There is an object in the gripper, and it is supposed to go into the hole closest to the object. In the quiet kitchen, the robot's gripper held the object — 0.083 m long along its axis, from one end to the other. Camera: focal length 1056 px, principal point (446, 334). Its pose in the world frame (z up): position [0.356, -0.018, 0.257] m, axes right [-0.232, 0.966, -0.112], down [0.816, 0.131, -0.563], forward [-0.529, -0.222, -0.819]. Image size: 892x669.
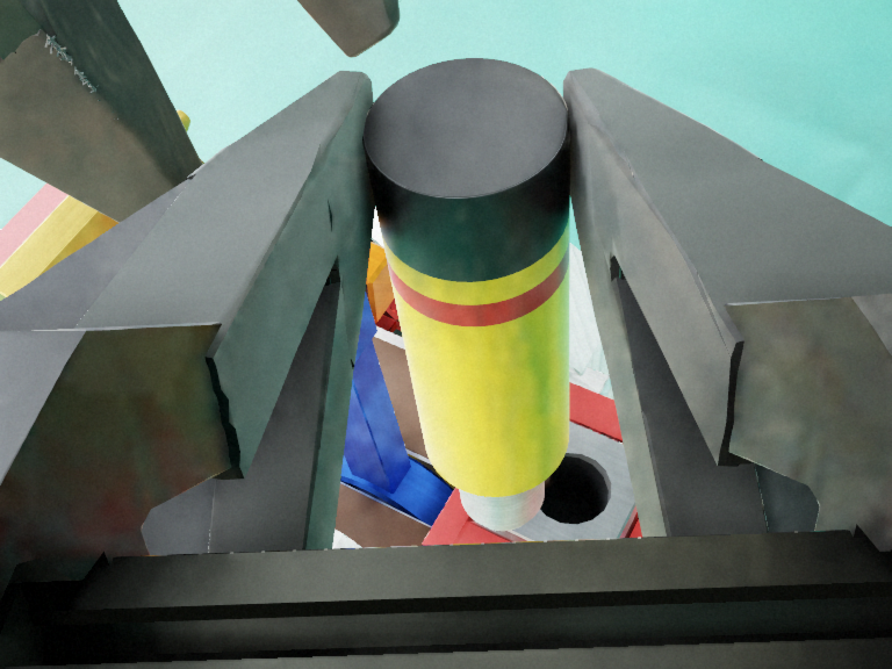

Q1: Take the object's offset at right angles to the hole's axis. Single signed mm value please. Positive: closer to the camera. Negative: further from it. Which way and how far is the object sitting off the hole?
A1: 10.5
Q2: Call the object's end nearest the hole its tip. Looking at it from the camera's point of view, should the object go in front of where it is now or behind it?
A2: behind
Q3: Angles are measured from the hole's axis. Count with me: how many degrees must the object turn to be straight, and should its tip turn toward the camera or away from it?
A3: 3 degrees, away from the camera.
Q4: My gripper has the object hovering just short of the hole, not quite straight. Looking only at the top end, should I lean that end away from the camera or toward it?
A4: Toward the camera.
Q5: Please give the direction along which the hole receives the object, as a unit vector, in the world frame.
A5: [0.00, 0.00, -1.00]
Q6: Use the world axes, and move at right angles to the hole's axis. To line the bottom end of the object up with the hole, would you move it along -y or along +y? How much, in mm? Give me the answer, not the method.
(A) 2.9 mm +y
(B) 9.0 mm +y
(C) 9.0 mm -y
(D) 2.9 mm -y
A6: B
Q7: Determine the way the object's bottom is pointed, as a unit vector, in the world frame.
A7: [0.05, -0.01, -1.00]
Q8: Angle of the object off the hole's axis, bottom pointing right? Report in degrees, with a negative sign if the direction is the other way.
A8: -1
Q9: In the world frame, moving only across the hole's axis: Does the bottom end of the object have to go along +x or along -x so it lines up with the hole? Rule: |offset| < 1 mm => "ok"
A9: -x
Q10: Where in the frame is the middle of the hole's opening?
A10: (571, 487)
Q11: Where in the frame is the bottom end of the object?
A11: (503, 499)
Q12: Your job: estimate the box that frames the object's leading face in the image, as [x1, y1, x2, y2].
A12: [465, 466, 541, 534]
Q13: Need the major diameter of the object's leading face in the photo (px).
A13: 76
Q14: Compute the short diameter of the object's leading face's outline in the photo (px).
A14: 67
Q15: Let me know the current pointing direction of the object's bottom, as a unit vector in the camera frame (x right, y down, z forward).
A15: [0.09, 0.60, 0.79]
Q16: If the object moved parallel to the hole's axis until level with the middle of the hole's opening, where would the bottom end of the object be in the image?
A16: (510, 545)
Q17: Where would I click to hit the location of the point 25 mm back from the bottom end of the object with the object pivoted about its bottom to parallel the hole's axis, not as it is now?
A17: (491, 426)
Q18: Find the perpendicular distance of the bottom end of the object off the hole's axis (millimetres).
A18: 16.1
